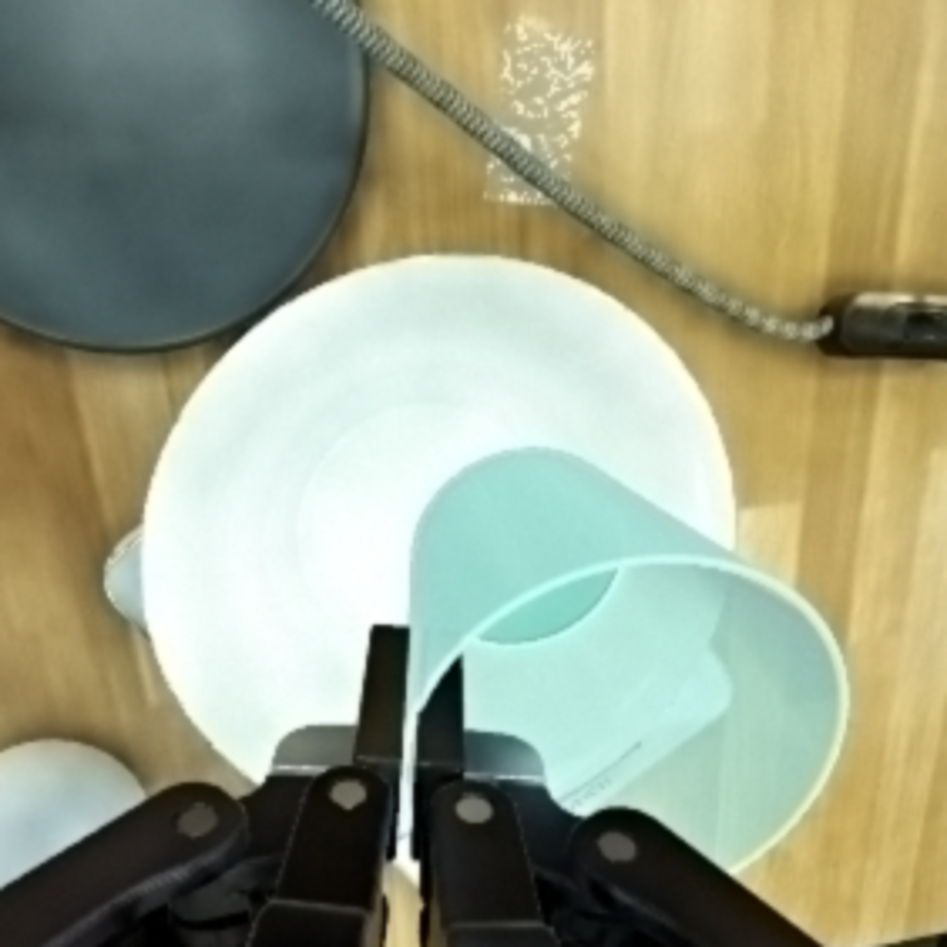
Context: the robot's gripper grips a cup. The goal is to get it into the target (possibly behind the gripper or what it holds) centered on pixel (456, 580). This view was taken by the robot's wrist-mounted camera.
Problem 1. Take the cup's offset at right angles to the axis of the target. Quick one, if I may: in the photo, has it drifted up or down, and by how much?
Up, 8 mm
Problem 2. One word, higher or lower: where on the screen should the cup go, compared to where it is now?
lower
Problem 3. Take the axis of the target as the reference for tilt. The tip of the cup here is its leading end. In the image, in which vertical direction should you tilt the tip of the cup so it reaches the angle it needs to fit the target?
Down
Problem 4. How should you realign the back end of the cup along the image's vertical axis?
Tilt it up
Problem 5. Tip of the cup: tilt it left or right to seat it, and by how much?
Left by 3°
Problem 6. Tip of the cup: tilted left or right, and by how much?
Right by 3°
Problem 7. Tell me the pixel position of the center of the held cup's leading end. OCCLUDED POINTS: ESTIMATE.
(519, 552)
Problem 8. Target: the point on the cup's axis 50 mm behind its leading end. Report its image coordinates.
(574, 656)
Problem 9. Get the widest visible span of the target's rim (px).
587 px
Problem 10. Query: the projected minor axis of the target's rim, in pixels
541 px
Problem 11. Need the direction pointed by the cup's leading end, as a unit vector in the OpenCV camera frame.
[-0.12, -0.47, 0.88]
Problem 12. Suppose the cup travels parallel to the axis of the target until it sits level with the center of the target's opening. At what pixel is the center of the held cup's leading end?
(514, 546)
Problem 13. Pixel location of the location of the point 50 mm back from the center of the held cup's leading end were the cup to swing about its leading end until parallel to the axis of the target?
(591, 626)
